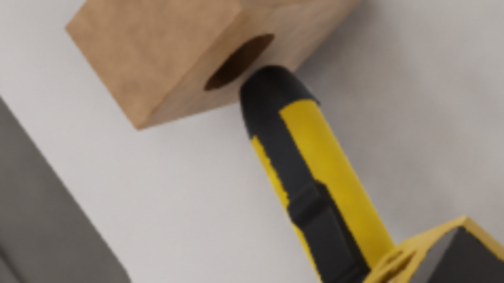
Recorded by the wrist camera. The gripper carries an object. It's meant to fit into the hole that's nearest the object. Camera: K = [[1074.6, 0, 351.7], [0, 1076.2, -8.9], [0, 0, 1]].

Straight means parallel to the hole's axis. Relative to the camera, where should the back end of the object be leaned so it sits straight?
Away from the camera
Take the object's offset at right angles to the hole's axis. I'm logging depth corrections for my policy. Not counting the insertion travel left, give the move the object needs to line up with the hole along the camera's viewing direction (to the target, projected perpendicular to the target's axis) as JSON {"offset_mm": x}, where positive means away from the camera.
{"offset_mm": -9.8}
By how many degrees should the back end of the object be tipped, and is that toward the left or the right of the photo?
8°, toward the right.
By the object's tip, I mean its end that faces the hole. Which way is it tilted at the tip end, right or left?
right
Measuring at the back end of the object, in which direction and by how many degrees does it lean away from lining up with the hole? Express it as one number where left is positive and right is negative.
+8°
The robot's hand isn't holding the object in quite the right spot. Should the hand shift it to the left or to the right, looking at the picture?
It should shift it to the left.
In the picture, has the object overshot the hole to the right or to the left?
It has overshot to the right.
